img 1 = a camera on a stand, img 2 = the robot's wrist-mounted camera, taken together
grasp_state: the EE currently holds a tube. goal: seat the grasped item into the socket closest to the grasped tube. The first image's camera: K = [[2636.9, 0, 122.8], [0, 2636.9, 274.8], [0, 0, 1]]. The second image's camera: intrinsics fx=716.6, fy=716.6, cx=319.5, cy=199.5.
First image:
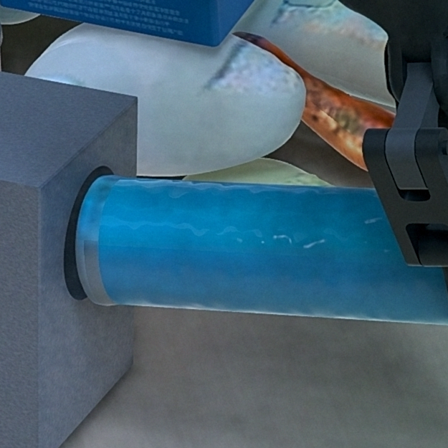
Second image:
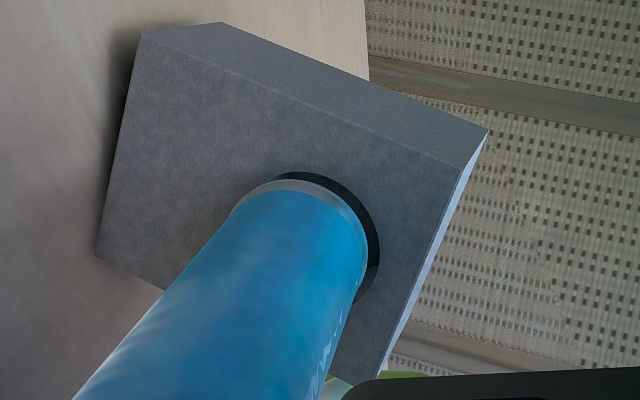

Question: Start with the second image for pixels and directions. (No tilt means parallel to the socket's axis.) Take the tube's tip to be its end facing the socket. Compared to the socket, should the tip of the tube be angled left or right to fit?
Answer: Right.
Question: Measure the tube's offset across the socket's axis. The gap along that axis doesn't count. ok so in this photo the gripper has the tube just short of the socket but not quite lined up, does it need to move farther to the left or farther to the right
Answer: farther to the right
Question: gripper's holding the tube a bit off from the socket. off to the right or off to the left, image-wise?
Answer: to the left
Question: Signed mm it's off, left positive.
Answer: 2.1 mm
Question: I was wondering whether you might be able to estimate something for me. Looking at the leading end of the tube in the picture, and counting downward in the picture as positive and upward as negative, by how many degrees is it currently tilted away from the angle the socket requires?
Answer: -3.9°
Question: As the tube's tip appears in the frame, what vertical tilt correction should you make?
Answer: Tip tilted down
